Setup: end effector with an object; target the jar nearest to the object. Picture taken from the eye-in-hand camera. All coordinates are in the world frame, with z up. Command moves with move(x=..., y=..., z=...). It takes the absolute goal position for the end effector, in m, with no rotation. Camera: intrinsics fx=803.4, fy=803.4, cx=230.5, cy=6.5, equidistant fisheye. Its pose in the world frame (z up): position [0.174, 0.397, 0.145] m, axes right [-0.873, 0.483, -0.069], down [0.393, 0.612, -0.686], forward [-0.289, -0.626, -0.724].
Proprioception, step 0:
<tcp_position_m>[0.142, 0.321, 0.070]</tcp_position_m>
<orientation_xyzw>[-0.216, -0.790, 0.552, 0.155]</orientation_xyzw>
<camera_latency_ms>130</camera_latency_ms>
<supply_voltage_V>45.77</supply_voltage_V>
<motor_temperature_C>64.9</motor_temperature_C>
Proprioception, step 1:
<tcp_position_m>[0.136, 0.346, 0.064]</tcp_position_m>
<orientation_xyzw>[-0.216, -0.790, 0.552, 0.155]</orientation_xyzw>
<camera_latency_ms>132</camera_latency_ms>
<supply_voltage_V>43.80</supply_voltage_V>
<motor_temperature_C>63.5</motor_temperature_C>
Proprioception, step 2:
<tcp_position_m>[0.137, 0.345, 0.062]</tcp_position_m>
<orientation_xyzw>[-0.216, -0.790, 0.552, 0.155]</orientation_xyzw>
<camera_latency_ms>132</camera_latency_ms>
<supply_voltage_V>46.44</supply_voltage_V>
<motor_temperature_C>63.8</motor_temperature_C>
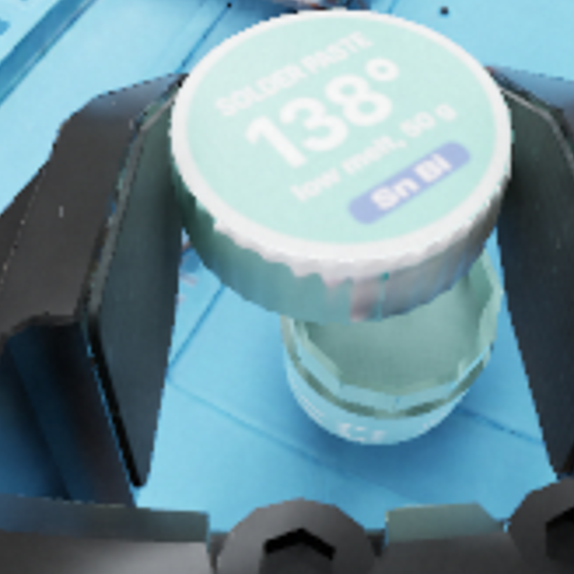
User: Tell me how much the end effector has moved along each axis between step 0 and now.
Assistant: [-0.005, 0.024, -0.008]

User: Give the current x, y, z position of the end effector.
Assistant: [0.137, 0.345, 0.062]

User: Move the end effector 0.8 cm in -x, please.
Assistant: move(x=0.129, y=0.345, z=0.062)

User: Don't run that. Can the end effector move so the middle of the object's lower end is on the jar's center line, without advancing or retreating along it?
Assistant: move(x=0.129, y=0.351, z=0.062)
